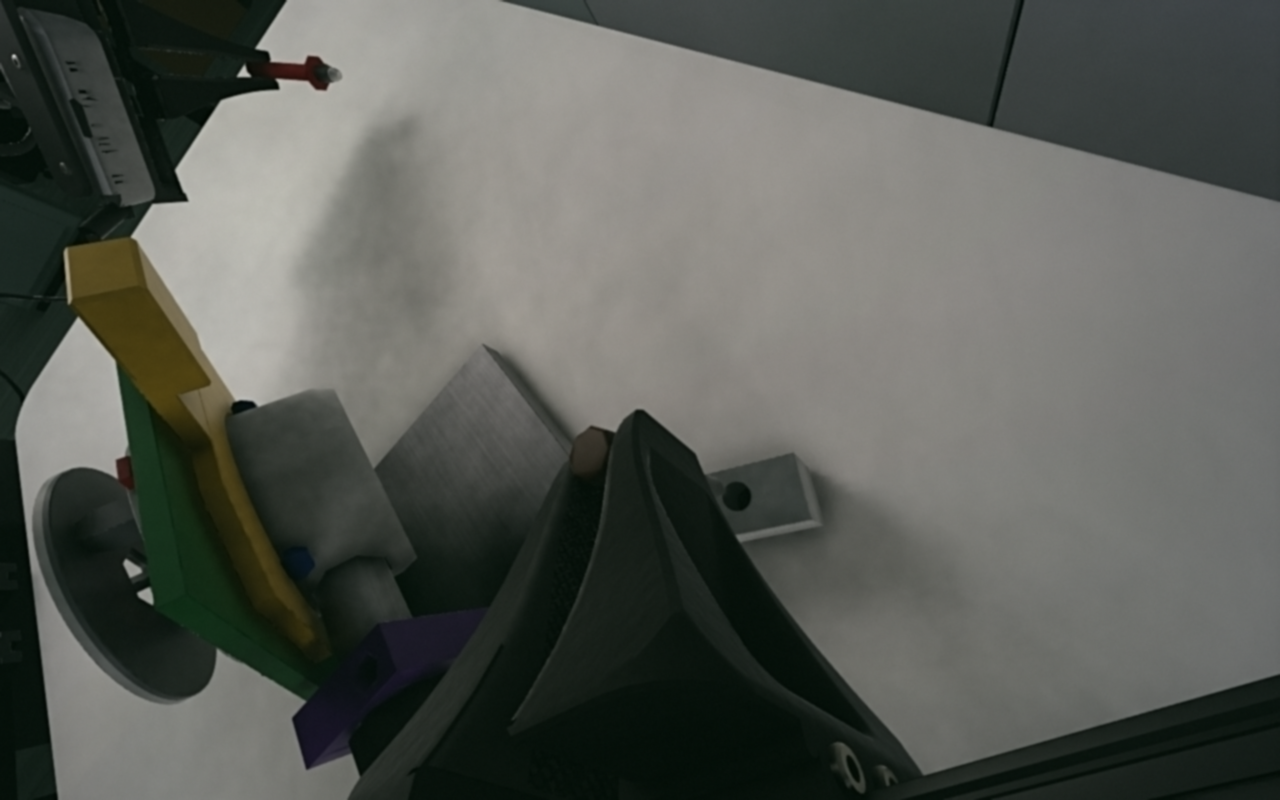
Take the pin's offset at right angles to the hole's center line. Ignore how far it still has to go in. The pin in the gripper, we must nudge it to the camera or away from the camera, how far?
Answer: To the camera, 1.6 mm.
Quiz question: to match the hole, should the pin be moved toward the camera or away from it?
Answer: Toward it
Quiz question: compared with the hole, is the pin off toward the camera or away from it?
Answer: Away from it
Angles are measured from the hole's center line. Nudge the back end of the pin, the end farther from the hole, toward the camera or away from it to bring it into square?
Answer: Toward the camera
